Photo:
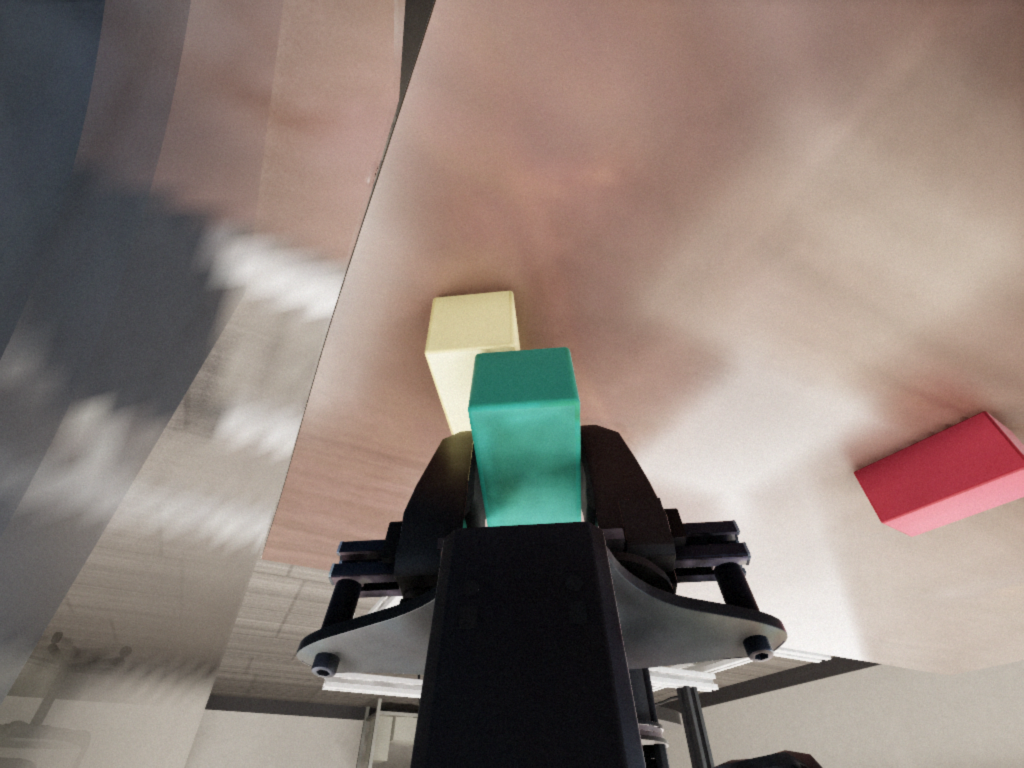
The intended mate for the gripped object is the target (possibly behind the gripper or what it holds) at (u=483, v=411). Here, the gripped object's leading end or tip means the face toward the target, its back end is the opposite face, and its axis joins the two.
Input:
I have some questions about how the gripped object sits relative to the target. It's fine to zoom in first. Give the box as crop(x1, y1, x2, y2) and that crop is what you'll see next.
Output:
crop(240, 230, 610, 600)
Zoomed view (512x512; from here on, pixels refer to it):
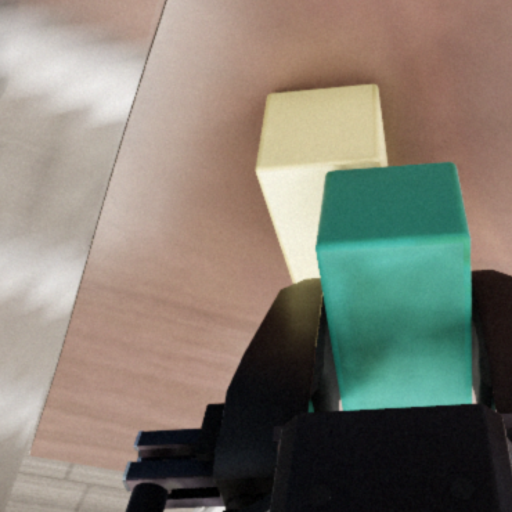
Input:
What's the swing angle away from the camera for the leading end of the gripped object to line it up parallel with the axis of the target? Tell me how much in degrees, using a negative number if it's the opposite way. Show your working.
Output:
If it were straight, the gripped object would be seen about 52° from end-on
It's seen about 39° from end-on
Its back end leans 52 - 39 = 13° closer to the camera, so its leading end points farther from the camera
Final answer: -13
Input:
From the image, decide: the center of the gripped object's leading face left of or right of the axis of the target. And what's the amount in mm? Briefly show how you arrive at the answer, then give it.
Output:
Leading end at (399, 272), target at (337, 250)
Gap along the axis ≈ 9.0 mm
Pushed straight on, it lands at (398, 244)
Its miss has a component of 61.0 px right
Scale that way ≈ 3.93 px/mm
Offset = 61.0 / 3.93 = 15.5 mm
Final answer: 15.5 mm right
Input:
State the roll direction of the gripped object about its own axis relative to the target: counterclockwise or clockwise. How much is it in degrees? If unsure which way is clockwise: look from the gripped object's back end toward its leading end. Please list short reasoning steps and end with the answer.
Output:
Across its leading end, its midline runs from (340, 276) to (458, 268)
Matched to the target, that would run from (340, 277) to (458, 267)
So it's rolled about 1° clockwise
Final answer: 1° clockwise
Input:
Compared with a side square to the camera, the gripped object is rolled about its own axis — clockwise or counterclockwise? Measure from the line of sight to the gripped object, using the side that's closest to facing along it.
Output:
Counterclockwise
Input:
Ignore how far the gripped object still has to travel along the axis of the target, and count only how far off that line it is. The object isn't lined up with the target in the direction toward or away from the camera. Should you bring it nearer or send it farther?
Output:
Farther
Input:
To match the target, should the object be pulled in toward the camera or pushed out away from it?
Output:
Pushed out
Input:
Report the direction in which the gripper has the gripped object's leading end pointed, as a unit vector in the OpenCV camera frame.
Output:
[0.00, -0.55, 0.83]
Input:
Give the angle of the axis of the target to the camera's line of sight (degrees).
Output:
51
